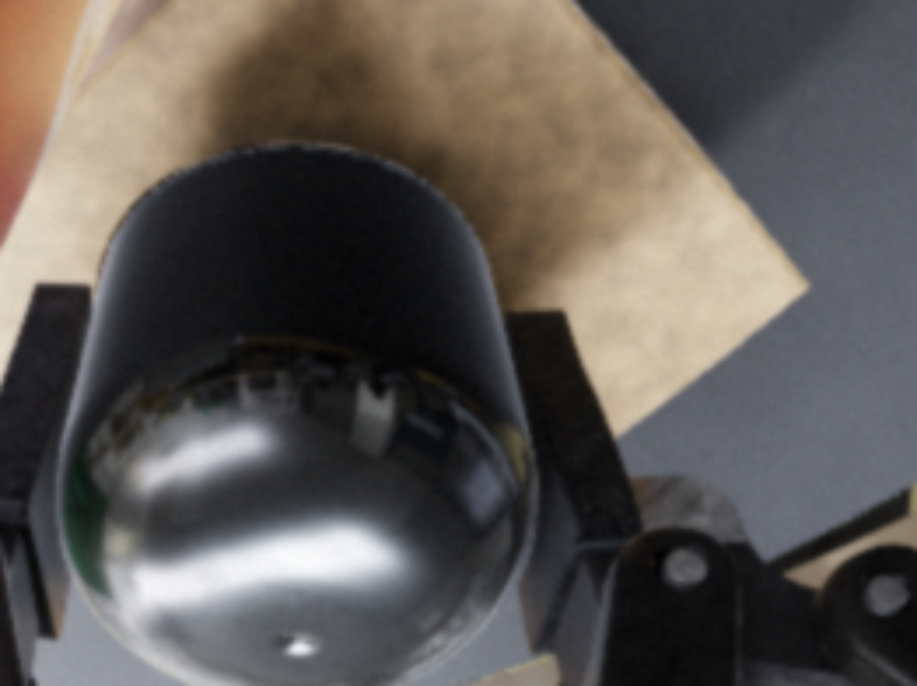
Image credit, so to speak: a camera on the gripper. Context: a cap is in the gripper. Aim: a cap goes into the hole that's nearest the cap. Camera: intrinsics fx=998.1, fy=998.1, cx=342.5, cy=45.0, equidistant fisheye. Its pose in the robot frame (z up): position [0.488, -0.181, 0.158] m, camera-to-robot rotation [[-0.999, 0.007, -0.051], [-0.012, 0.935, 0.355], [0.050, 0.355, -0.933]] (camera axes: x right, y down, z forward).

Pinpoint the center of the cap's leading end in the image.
(296,316)

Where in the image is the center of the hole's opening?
(290,315)

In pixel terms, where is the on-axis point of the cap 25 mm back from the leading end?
(295,447)

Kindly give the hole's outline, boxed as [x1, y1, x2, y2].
[96, 141, 484, 454]

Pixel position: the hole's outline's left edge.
(96,313)

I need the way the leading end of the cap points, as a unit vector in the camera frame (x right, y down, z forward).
[-0.04, -0.38, 0.92]

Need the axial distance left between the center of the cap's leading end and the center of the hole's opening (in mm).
5

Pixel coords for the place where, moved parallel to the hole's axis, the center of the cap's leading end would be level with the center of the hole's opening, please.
(295,293)

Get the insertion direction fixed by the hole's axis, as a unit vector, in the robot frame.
[0.00, 0.00, -1.00]

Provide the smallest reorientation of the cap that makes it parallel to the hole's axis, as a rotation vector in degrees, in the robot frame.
[1, -1, 0]

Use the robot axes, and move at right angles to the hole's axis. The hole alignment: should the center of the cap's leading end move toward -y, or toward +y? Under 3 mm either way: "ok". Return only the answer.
+y

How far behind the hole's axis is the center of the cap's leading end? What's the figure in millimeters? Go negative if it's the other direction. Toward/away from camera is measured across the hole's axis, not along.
-4

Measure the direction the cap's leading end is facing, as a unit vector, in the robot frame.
[-0.01, -0.03, -1.00]
